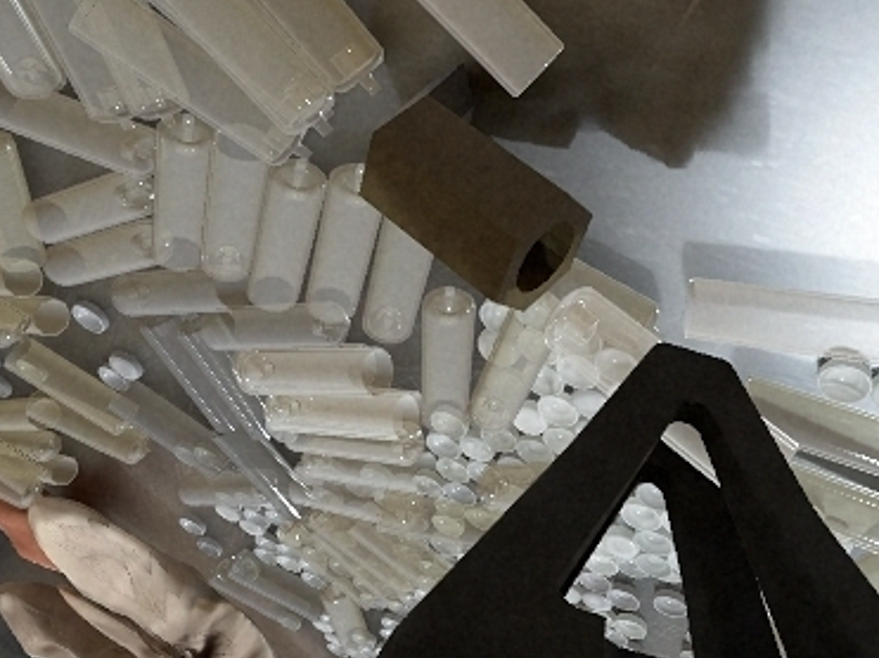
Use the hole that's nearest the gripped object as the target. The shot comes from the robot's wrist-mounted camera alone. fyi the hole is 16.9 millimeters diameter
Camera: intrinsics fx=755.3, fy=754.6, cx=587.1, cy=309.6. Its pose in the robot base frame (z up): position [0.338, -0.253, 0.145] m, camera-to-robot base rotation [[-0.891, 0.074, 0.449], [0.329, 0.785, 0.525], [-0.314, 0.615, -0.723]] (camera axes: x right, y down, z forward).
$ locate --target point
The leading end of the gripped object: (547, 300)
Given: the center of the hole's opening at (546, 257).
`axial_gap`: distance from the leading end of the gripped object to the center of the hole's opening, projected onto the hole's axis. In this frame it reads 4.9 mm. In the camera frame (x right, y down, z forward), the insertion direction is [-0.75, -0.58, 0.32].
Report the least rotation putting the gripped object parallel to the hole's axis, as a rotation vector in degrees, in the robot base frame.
[0, 0, 0]
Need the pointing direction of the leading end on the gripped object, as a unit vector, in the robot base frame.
[0.77, -0.54, -0.35]
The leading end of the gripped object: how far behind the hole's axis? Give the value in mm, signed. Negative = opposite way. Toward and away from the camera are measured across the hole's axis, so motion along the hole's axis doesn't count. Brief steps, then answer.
Leading end at (547, 300), hole at (546, 257)
Gap along the axis ≈ 4.9 mm
Pushed straight in, it lands at (528, 285)
Its miss has a component of 3.5 px away from the viewer
Scale that way ≈ 2.01 px/mm
Offset = 3.5 / 2.01 = 1.7 mm
So: 1.7
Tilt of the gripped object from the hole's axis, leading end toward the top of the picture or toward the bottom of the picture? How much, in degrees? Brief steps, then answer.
Leading end at (547, 300)
20 mm back along its center line: (625, 361)
If it were straight, that would be at (625, 360)
The difference has a component of 0.6 px toward the bottom of the picture
At about 5.31 px/mm, that's 0.6 / 5.31 = 0.1 mm
Its back end leans asin(0.1 / 20) = 0° that way
So: 0°
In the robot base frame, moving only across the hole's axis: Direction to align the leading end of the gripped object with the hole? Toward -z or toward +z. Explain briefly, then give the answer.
Move toward the bottom of the picture ≈ -6.5 mm, along [0.60, 0.42, 0.68]
Move away from the viewer ≈ -1.7 mm, along [0.21, 0.73, -0.65]
z: -6.5 × 0.68 + -1.7 × -0.65 = -3.3 mm
So: -z
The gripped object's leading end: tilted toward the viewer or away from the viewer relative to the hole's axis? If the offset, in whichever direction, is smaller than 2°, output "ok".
ok
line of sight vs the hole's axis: 67°
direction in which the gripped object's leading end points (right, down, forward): [-0.75, -0.58, 0.31]
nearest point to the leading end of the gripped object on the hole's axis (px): (564, 271)
